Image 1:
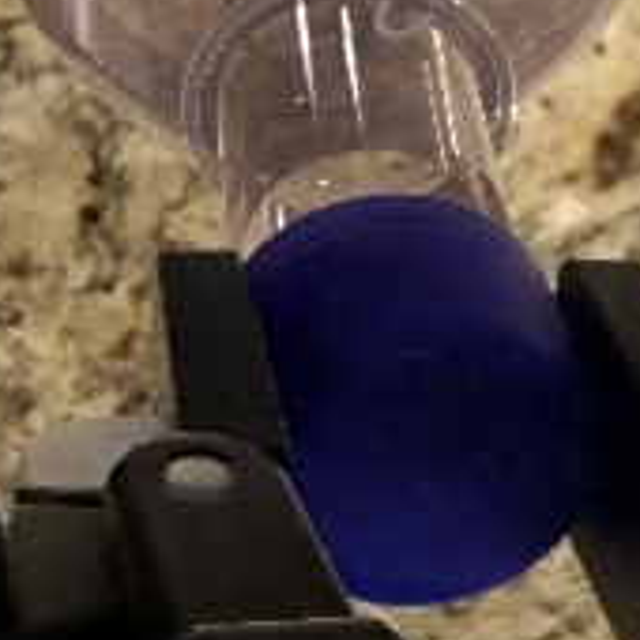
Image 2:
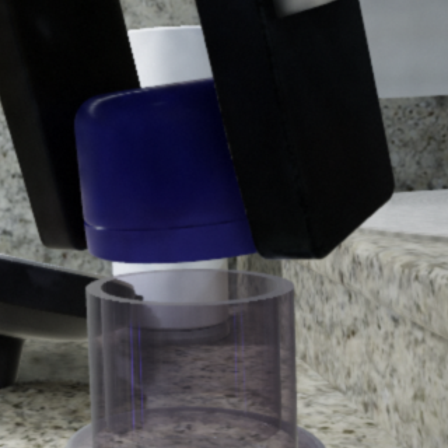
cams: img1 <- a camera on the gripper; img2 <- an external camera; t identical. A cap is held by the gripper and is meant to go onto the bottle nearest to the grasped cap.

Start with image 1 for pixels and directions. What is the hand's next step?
Swing the cap's back end 3.4° left and 5.3° to the far side, pivoting on its leading end. Move the cap 5.8 mm to the near side. Then push it straight on.
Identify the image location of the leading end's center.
(383, 336)
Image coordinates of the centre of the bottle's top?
(367, 247)
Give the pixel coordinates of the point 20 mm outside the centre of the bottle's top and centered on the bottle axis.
(391, 408)
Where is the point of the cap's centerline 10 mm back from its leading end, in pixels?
(401, 408)
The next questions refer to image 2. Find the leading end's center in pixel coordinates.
(203, 236)
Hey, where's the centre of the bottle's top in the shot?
(187, 285)
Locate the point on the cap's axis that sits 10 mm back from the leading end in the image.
(193, 160)
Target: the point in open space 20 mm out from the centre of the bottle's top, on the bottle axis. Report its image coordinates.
(182, 123)
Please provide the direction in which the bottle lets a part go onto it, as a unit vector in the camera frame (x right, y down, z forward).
[0.05, 1.00, 0.08]
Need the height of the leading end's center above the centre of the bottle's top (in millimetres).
5.3
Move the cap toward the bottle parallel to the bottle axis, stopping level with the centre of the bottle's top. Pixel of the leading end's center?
(204, 277)
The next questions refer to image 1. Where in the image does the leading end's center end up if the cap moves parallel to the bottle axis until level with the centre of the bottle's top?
(377, 296)
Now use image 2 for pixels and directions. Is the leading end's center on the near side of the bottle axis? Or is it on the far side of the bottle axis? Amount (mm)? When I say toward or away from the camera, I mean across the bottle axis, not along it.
5.4 mm to the far side
